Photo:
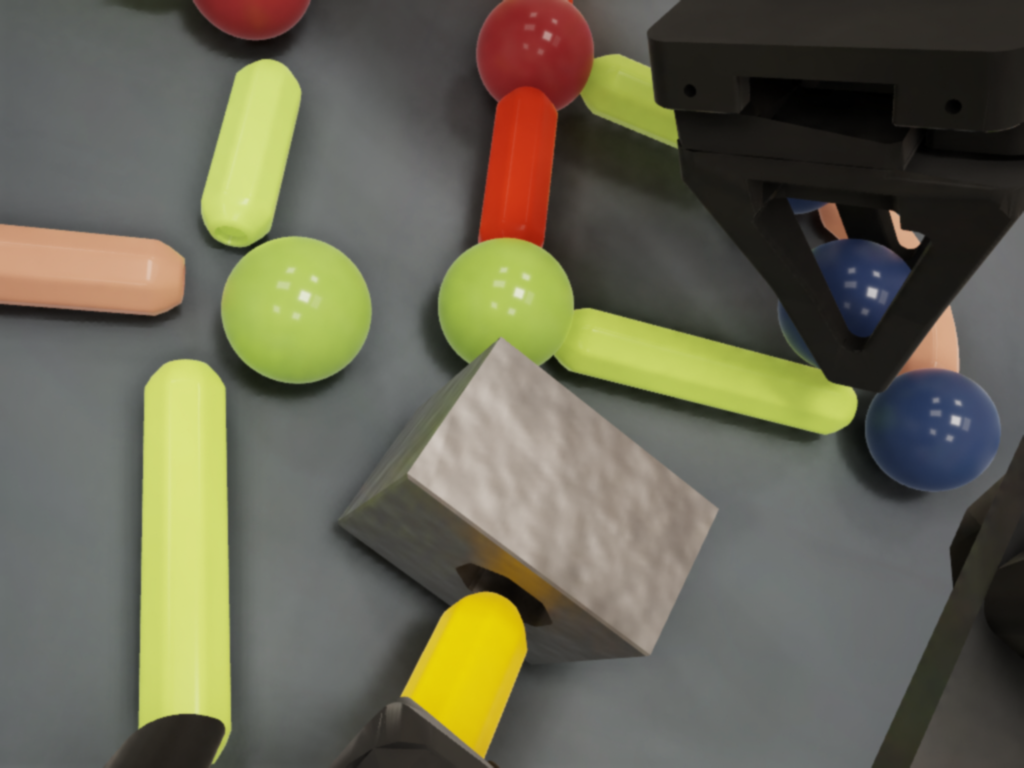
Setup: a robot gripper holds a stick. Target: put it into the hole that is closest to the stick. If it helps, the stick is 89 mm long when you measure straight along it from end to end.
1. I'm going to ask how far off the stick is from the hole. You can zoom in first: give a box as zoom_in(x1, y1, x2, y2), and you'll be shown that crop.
zoom_in(370, 540, 580, 750)
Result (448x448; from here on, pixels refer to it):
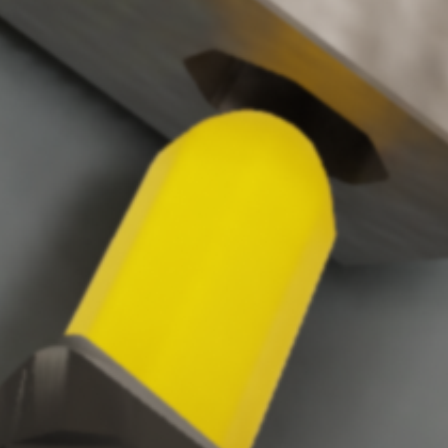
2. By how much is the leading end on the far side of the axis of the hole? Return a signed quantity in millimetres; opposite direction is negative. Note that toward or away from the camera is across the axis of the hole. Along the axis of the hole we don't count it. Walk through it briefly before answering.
Leading end at [267, 148], hole at [284, 119]
Gap along the axis ≈ 2.9 mm
Pushed straight in, it lands at [281, 123]
Its miss has a component of 5.8 px farther from the camera
Scale that way ≈ 3.01 px/mm
Offset = 5.8 / 3.01 = 1.9 mm
So: +1.9
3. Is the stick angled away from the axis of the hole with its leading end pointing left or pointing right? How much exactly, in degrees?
4° left
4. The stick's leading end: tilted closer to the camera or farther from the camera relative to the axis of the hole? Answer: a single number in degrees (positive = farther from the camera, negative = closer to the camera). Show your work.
If it were straight, the stick would be seen about 74° from end-on
It's seen about 54° from end-on
Its rear end leans 74 - 54 = 20° closer to the camera, so its leading end points farther from the camera
So: +20
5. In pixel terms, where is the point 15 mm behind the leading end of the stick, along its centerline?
[211, 269]
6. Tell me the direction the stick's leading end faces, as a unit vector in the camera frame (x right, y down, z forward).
[0.33, -0.57, 0.76]
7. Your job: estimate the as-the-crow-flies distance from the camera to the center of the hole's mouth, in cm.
19.9 cm
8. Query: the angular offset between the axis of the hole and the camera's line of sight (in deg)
73
